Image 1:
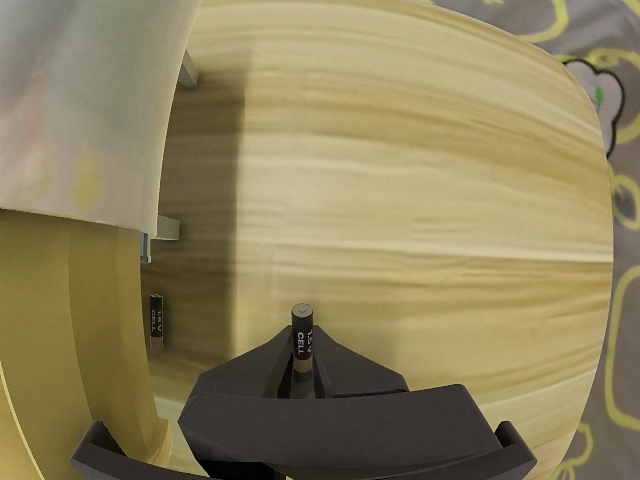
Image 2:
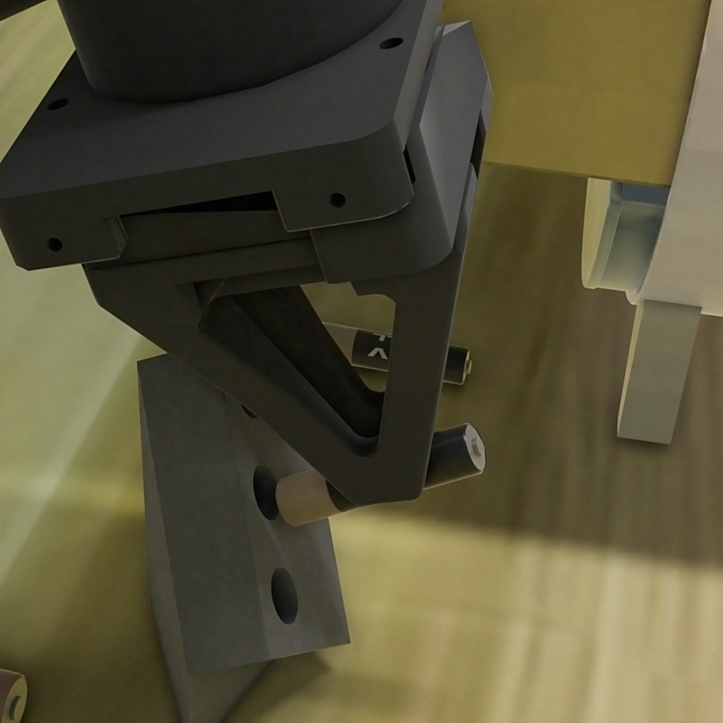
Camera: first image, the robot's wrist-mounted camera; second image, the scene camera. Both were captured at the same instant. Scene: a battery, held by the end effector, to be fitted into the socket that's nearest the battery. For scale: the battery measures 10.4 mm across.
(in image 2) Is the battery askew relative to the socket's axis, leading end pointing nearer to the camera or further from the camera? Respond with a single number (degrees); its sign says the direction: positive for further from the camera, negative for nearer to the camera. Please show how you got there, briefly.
If it were straight, the battery would be seen about 65° from end-on
It's seen about 63° from end-on
Its back end leans 65 - 63 = 2° nearer to the camera, so its leading end points further from the camera
=> 2

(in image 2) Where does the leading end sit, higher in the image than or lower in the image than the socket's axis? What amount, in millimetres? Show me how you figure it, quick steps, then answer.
Leading end at (287, 502), socket at (266, 492)
Gap along the axis ≈ 3.2 mm
Pushed straight in, it lands at (273, 505)
Its miss has a component of 14.7 px toward the bottom of the picture
Scale that way ≈ 4.81 px/mm
Offset = 14.7 / 4.81 = 3.1 mm
=> 3.1 mm lower

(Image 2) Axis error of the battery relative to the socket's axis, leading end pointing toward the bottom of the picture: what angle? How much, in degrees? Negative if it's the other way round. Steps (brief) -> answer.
Leading end at (287, 502)
30 mm back along its center line: (415, 465)
If it were straight, that would be at (419, 473)
The difference has a component of 9.3 px toward the top of the picture
At about 4.98 px/mm, that's 9.3 / 4.98 = 1.9 mm
Its back end leans asin(1.9 / 30) = 4° that way, so its leading end points toward the bottom of the picture
=> 4

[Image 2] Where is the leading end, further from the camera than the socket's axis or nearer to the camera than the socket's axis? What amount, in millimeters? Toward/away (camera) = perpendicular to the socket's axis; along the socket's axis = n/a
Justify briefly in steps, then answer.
Image 2: leading end at (287, 502), socket at (266, 492)
Image 1: leading end at (302, 365), socket at (302, 374)
Let g be the gap along the axis, d the offset away from image 2's camera, and s the offset downward in image 2
s ≈ 3.0 mm
In image 2 it looks 3.7 mm out along the axis: 0.9 g + 0.43 d = 3.7
In image 1 it looks 0.3 mm across the axis (right is positive): -0.8 d + 0.6 s = 0.3
Solving: g = 3.2 mm, d = 1.9 mm
=> 1.9 mm further
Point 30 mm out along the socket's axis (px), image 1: (302, 336)
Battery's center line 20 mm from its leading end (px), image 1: (302, 343)
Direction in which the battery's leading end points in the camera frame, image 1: [-0.04, 0.88, 0.47]
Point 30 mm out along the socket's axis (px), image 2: (398, 462)
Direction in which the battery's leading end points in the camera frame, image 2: [-0.87, 0.28, 0.39]
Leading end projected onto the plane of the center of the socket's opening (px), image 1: (302, 369)
